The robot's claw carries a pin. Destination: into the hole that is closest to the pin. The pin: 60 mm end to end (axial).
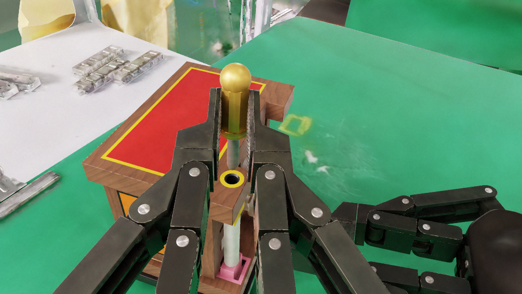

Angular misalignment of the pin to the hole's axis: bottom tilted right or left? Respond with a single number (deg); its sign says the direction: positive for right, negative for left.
-0.9
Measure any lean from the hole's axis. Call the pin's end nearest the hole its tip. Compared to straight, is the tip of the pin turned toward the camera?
Yes
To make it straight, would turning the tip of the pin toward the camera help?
No
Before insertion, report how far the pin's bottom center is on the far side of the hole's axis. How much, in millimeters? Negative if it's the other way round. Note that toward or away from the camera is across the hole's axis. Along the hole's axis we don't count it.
2.6
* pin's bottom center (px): (232, 168)
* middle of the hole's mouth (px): (232, 178)
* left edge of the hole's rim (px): (225, 178)
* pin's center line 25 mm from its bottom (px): (233, 130)
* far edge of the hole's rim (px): (232, 173)
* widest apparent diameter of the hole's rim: 13 px
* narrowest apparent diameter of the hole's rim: 10 px
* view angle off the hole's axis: 43.6°
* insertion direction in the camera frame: [-0.06, 0.75, 0.66]
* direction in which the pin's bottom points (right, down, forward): [-0.08, 0.77, 0.63]
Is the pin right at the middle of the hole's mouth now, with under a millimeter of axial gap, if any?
no
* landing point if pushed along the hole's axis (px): (232, 175)
